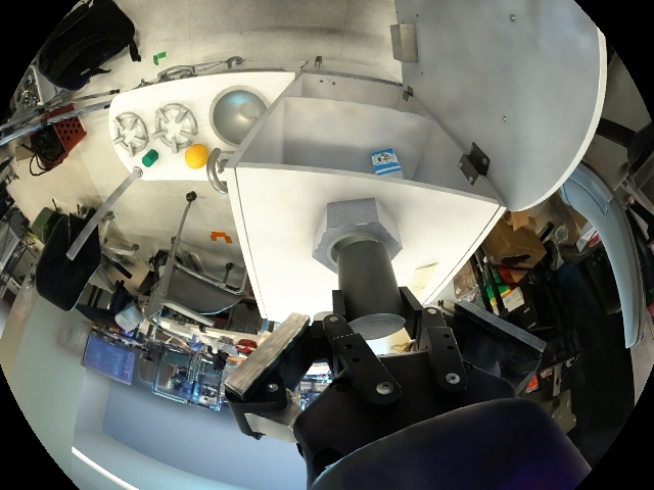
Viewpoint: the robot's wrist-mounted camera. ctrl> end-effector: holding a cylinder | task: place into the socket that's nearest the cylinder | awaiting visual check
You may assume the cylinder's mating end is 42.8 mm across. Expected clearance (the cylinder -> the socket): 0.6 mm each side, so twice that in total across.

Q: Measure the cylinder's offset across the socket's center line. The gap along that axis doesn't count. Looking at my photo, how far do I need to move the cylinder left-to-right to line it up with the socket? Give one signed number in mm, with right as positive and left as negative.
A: -4.6 mm
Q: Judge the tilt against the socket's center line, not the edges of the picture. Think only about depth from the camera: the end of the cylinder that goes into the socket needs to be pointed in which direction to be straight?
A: Toward the camera
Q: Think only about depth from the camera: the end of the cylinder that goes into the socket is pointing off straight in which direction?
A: Away from the camera
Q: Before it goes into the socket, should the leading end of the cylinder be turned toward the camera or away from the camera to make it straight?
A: toward
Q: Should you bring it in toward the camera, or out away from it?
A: Out away from it
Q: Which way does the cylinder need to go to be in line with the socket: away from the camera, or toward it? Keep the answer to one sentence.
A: It needs to go away from the camera.
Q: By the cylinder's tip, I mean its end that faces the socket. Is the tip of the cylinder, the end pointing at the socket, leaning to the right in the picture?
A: No
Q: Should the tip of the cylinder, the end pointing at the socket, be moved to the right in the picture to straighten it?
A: Yes
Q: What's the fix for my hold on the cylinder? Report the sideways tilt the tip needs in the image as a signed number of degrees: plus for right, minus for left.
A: 4°
